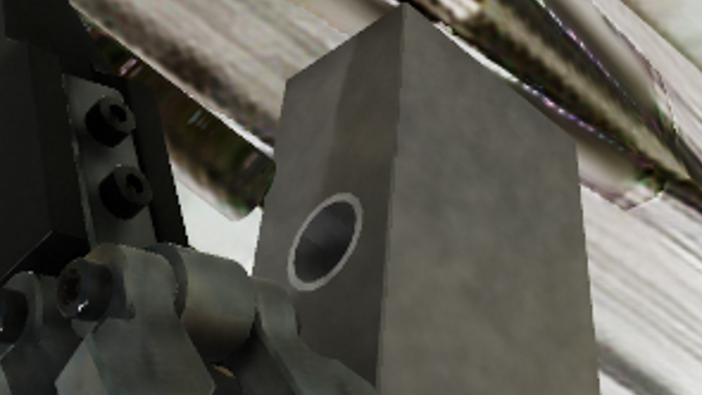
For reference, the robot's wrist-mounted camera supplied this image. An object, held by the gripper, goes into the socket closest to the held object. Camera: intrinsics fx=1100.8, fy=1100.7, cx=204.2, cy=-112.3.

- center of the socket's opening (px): (324,240)
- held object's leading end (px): (251,189)
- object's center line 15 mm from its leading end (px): (180,136)
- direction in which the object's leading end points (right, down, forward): [0.76, 0.62, 0.20]
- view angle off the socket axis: 59 degrees
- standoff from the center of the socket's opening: 14.3 mm
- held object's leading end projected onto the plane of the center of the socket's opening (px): (315,235)
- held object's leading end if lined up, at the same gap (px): (259,194)

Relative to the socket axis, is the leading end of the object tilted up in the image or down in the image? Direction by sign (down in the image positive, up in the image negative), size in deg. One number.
1

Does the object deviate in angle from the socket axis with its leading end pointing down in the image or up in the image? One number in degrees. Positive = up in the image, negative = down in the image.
-1

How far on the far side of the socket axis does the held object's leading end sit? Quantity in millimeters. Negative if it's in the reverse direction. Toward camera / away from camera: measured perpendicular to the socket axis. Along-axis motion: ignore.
3.1

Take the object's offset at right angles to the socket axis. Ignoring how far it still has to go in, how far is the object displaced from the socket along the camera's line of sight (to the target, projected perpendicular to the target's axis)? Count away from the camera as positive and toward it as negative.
+3.1 mm

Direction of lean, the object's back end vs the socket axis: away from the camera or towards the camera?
away

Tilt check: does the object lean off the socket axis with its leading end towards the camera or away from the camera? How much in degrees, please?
towards, 3 degrees
